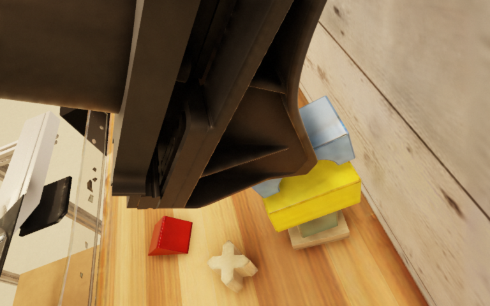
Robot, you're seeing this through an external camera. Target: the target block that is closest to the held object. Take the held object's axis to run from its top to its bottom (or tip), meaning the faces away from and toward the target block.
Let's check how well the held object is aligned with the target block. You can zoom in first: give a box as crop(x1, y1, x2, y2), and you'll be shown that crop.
crop(180, 70, 410, 300)
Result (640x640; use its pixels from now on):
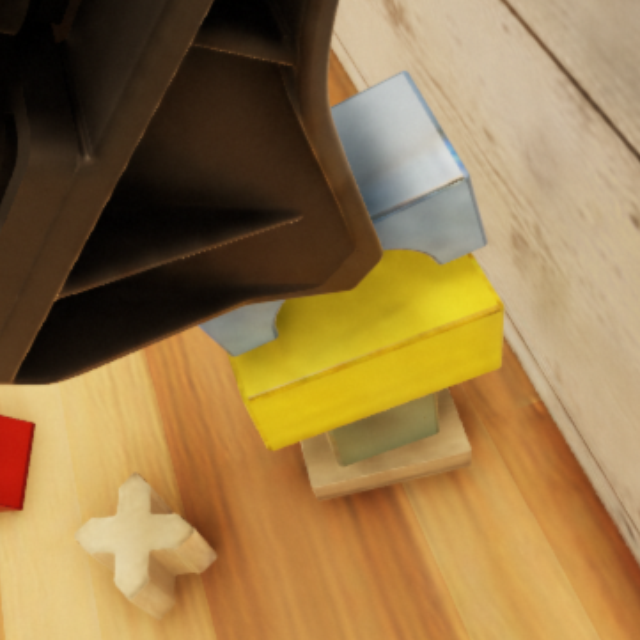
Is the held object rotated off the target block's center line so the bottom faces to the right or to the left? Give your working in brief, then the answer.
Bottom at (333, 251)
10 mm back along its center line: (320, 230)
If it were straight, that would be at (327, 225)
The difference has a component of 7.6 px to the left
At about 4.67 px/mm, that's 7.6 / 4.67 = 1.6 mm
Its top leans asin(1.6 / 10) = 9° that way, so its bottom points to the right
So: Right
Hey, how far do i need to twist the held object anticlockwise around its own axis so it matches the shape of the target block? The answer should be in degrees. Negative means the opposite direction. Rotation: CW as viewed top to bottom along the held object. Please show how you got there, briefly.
Across its bottom, its midline runs from (215, 305) to (459, 192)
Matched to the target block, that would run from (216, 308) to (457, 189)
So it's rolled about 2° clockwise
So: 2
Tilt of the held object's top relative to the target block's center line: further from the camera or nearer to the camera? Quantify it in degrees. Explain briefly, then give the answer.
Bottom at (333, 251)
10 mm back along its center line: (320, 230)
If it were straight, that would be at (327, 225)
The difference has a component of 3.3 px nearer to the camera
At about 3.7 px/mm, that's 3.3 / 3.7 = 0.9 mm
Its top leans asin(0.9 / 10) = 5° that way, so its bottom points further from the camera
So: Nearer, 5°
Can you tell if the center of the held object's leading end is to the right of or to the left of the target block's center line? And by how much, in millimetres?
Left, 0.8 mm
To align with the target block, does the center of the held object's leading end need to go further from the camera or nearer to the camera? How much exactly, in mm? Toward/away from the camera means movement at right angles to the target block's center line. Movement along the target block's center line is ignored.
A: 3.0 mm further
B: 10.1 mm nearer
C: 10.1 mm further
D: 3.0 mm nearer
B
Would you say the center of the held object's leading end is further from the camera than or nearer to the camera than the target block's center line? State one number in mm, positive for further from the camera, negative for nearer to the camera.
10.1
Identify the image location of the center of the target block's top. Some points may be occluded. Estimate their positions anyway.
(348, 302)
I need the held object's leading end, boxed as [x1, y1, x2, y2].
[199, 144, 490, 360]
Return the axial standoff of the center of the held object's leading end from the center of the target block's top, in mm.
6.5 mm
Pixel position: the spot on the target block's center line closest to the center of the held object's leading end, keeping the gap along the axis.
(345, 287)
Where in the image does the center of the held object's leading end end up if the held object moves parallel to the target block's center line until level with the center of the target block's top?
(336, 266)
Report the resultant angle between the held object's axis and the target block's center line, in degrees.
11°
